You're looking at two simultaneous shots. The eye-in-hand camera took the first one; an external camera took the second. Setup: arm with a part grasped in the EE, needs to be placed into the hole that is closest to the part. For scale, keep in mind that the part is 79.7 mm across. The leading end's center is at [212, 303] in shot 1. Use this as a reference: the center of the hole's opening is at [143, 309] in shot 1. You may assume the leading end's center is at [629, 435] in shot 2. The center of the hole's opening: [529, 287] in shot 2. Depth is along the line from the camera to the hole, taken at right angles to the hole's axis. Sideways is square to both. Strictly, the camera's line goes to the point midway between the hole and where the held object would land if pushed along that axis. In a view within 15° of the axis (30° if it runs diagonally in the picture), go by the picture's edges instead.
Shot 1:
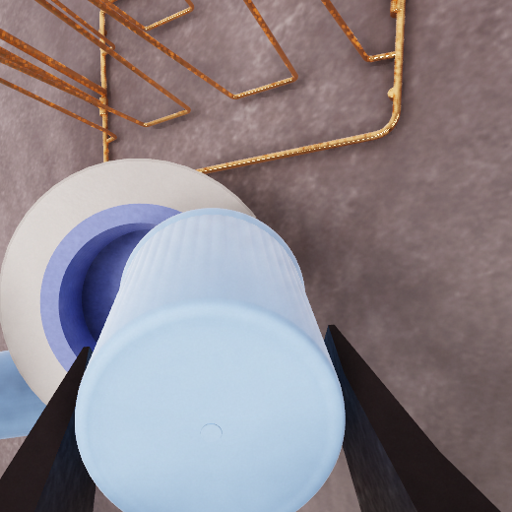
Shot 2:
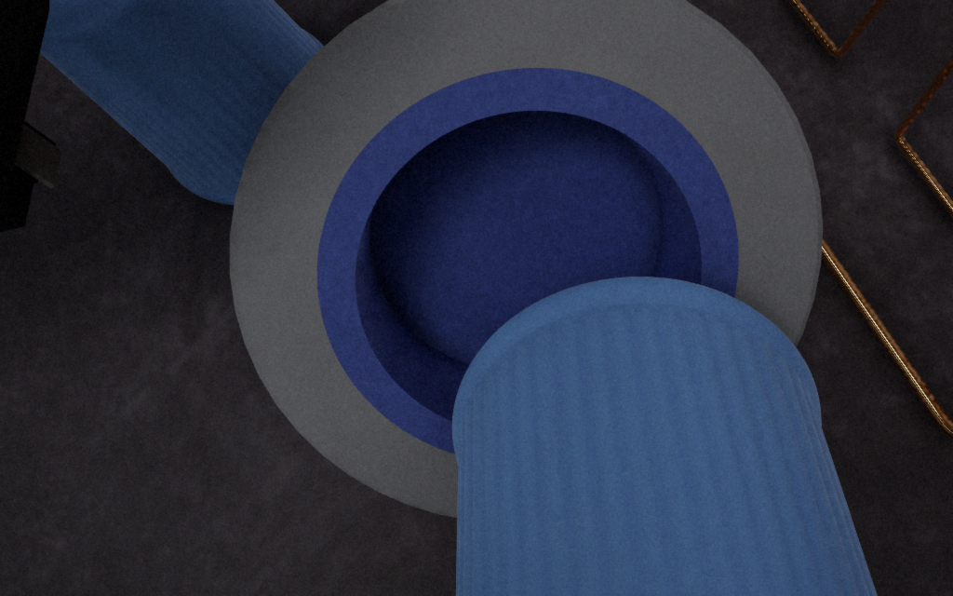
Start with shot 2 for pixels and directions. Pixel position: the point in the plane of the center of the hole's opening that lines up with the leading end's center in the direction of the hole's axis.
[609, 386]
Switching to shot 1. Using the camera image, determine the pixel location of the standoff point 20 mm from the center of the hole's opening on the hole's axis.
[135, 314]
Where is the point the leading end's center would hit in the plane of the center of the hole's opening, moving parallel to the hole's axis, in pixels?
[213, 299]
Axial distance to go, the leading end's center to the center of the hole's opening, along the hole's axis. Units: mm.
22 mm
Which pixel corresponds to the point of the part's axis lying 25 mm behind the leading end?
[212, 320]
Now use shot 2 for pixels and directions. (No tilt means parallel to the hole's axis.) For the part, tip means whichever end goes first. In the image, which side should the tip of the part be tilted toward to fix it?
Left
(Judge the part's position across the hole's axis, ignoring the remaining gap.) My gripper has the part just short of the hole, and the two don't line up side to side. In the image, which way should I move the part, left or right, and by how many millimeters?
Left, 10 mm
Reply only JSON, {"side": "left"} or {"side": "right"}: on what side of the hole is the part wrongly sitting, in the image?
{"side": "right"}
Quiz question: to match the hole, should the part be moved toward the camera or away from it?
Toward it
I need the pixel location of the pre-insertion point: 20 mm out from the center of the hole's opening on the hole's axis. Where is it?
[539, 322]
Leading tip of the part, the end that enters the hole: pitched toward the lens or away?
Toward the lens
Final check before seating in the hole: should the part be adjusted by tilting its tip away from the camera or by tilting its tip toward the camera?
It should be adjusted by tilting its tip 2° away from the camera.
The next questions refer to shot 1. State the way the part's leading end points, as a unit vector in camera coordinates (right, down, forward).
[-0.03, -0.32, 0.95]
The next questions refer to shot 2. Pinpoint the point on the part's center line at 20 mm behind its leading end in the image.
[639, 498]
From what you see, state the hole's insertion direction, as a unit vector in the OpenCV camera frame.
[-0.04, -0.38, 0.92]
